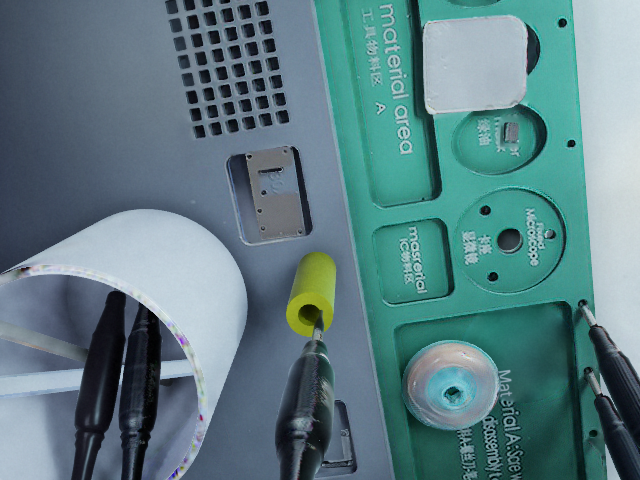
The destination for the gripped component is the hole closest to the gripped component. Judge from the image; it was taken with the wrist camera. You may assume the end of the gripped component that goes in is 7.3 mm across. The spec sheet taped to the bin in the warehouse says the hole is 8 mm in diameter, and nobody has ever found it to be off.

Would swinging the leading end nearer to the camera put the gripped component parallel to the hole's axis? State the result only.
Yes
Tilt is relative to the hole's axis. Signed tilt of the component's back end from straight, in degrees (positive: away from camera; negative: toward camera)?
-2°
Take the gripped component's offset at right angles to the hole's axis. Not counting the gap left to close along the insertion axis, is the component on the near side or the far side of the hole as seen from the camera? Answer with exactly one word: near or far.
near
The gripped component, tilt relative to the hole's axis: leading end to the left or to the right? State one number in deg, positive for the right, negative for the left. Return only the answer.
1
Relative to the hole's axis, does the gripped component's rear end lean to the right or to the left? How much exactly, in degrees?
Left, 1 degree
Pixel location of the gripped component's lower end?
[321, 310]
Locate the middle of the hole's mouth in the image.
[309, 315]
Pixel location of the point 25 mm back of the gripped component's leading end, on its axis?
[317, 337]
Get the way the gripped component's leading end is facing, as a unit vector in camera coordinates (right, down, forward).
[0.05, -0.22, 0.97]
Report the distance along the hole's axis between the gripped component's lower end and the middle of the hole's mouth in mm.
1.5 mm
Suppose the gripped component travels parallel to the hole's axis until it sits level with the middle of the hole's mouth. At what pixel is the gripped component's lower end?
[321, 308]
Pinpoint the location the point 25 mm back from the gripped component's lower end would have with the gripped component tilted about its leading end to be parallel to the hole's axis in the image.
[317, 340]
